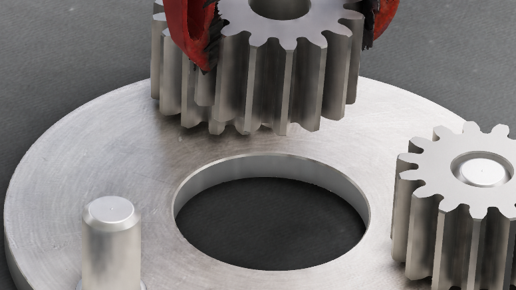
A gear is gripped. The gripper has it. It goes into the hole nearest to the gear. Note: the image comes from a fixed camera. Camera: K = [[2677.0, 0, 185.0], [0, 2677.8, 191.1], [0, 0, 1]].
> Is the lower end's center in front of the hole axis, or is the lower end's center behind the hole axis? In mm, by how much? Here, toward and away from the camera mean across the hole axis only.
Behind, 6.2 mm

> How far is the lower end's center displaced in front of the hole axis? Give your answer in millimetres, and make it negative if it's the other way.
-6.2

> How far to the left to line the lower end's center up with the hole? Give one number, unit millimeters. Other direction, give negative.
-1.1

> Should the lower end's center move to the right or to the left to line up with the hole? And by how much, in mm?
Right, 1.1 mm

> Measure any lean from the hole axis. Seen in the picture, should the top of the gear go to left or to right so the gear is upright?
left

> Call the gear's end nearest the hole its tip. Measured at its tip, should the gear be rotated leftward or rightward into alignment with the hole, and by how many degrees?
Rightward, 2°
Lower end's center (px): (272, 88)
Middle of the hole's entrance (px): (271, 210)
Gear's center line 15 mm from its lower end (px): (276, 38)
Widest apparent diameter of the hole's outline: 196 px
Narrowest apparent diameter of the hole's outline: 115 px
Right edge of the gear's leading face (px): (356, 94)
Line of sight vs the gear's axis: 56 degrees
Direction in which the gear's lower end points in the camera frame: [-0.05, 0.80, 0.59]
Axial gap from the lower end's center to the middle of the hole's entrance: 33.5 mm
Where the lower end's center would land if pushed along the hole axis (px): (267, 195)
